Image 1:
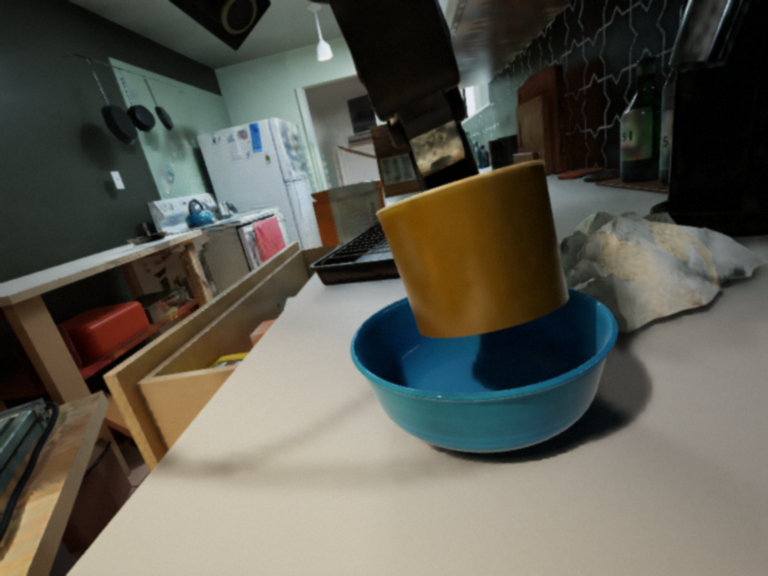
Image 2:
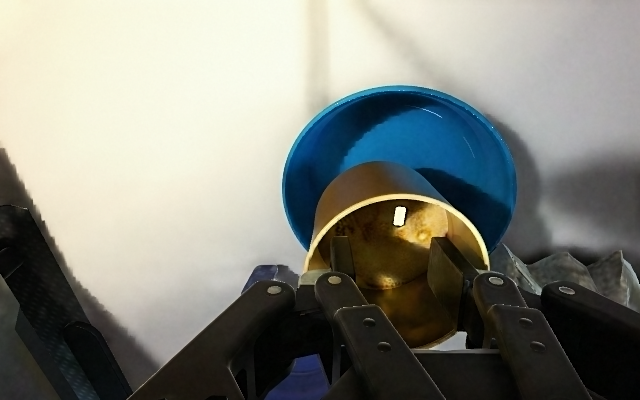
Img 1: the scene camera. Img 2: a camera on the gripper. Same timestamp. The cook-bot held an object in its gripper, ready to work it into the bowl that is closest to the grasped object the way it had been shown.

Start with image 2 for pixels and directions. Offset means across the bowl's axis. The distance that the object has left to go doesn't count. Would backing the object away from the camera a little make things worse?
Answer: Yes

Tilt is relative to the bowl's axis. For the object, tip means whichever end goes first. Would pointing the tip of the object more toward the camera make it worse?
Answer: No

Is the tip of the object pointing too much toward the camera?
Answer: No

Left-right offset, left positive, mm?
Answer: 7.3 mm

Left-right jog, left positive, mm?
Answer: -7.3 mm

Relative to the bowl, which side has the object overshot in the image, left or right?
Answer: Left

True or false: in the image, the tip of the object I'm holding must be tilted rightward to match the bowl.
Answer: True
